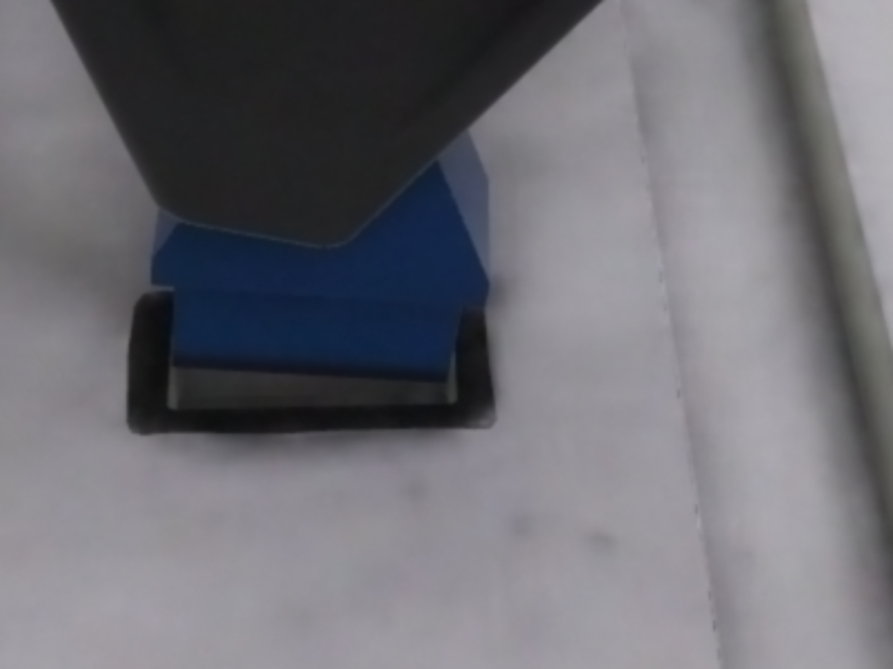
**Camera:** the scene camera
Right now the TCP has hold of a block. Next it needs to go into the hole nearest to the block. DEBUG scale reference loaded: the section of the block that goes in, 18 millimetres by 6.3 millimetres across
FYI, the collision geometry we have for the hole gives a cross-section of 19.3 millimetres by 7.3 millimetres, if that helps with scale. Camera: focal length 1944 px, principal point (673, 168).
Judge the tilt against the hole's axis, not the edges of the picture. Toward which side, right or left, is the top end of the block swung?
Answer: right
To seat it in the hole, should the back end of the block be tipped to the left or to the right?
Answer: left
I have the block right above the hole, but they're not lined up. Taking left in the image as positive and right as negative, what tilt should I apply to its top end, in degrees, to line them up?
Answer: 4°
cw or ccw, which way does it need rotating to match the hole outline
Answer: ccw
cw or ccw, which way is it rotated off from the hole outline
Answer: cw
